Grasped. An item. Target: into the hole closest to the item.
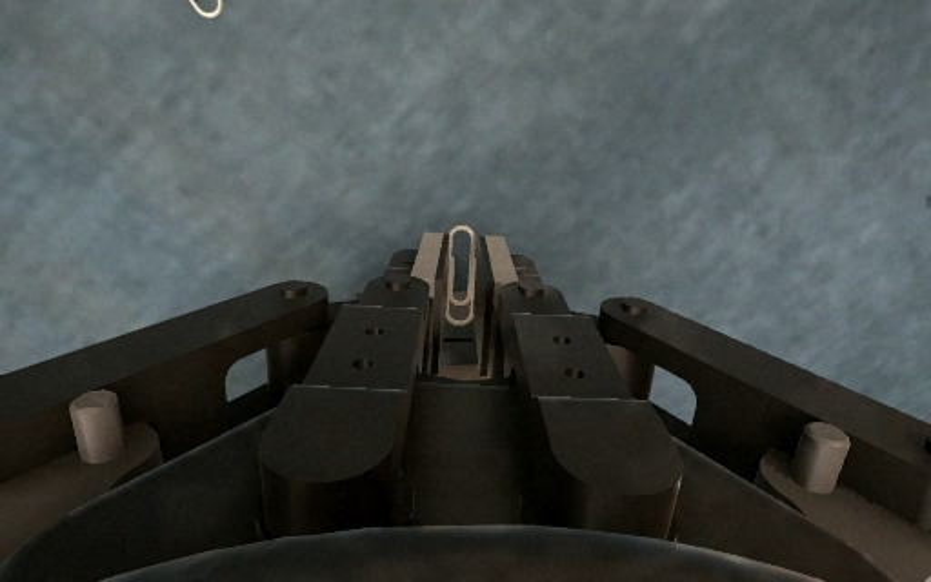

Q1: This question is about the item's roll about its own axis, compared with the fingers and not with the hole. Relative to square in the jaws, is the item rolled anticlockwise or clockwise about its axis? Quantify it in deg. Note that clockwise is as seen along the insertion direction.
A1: Can't tell exactly from this view: somewhere between 5 deg clockwise and 24 deg anticlockwise. I'd look again from closer, or from another side.
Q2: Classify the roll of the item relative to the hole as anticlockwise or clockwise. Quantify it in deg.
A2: Can't tell exactly from this view: somewhere between 21 deg clockwise and 9 deg anticlockwise. A closer look or another angle would help.
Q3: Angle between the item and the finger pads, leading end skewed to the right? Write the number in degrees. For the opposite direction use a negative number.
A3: 0
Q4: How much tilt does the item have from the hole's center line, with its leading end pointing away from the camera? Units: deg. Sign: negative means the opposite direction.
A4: 0
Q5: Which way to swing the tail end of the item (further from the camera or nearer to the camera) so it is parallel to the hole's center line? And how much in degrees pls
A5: 0 deg
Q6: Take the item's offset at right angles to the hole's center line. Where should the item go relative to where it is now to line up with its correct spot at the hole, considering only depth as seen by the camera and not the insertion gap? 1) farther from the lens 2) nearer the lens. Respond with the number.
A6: 2
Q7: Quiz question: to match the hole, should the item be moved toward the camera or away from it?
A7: Toward it
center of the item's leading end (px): (458, 324)
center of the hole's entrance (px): (457, 339)
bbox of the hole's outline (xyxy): [440, 337, 474, 342]
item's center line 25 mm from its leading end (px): (463, 238)
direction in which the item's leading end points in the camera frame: [-0.06, 0.93, 0.37]
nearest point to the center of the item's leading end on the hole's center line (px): (458, 331)
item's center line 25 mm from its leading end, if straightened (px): (463, 239)
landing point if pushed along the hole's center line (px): (458, 333)
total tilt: 0 deg
